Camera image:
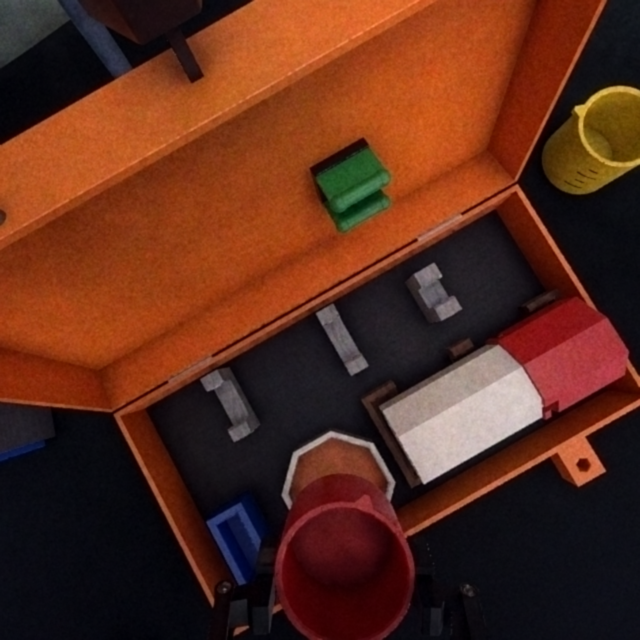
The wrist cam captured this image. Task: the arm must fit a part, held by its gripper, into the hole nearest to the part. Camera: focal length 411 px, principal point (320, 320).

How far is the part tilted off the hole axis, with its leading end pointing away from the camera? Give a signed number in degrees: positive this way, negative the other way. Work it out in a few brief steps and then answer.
If it were straight, the part would be seen about 23° from end-on
It's seen about 22° from end-on
Its back end leans 23 - 22 = 1° nearer to the camera, so its leading end points further from the camera
Final answer: 1
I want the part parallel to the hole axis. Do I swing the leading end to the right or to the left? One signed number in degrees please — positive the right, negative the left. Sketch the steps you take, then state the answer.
Leading end at (341, 530)
30 mm back along its center line: (343, 559)
If it were straight, that would be at (342, 562)
The difference has a component of 0.8 px to the right
At about 2.35 px/mm, that's 0.8 / 2.35 = 0.3 mm
Its back end leans asin(0.3 / 30) = 1° that way, so its leading end points to the left
Final answer: 1
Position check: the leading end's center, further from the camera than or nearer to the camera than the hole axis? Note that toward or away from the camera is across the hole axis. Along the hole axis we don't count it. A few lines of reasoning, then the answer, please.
Leading end at (341, 530), hole at (338, 489)
Gap along the axis ≈ 50.9 mm
Pushed straight in, it lands at (340, 494)
Its miss has a component of 5.3 px further from the camera
Scale that way ≈ 1.65 px/mm
Offset = 5.3 / 1.65 = 3.2 mm
Final answer: Further
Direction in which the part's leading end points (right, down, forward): [0.03, 0.10, 1.00]
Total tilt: 2 degrees
